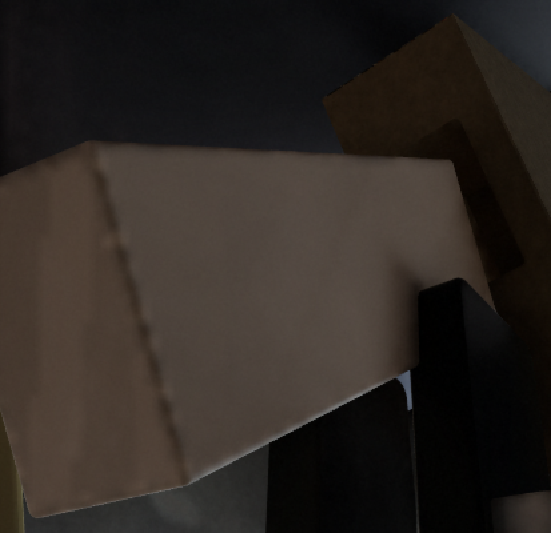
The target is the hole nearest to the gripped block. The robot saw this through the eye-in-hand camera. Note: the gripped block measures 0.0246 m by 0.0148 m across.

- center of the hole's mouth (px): [448, 212]
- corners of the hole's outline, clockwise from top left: [376, 165], [457, 116], [526, 263], [438, 308]
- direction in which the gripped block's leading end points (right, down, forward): [0.36, -0.09, 0.93]
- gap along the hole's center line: 6.5 mm
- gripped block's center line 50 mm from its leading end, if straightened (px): [219, 214]

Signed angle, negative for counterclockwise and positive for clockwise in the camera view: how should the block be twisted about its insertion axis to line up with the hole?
-12°

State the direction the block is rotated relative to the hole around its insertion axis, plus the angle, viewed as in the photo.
clockwise, 12°

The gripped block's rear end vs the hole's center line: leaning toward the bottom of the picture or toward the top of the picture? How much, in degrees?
down, 8°

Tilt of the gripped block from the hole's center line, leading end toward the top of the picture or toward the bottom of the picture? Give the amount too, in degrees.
up, 8°

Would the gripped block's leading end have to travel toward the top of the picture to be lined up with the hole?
yes

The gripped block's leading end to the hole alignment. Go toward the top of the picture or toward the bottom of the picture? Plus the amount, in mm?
up, 6.8 mm

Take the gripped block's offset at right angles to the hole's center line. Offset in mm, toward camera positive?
1.8 mm

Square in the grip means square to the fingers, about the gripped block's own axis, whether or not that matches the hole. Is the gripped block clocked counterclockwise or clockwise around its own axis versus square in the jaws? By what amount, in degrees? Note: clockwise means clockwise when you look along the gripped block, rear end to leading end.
clockwise, 3°

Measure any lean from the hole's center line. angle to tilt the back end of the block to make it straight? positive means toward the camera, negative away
-6°
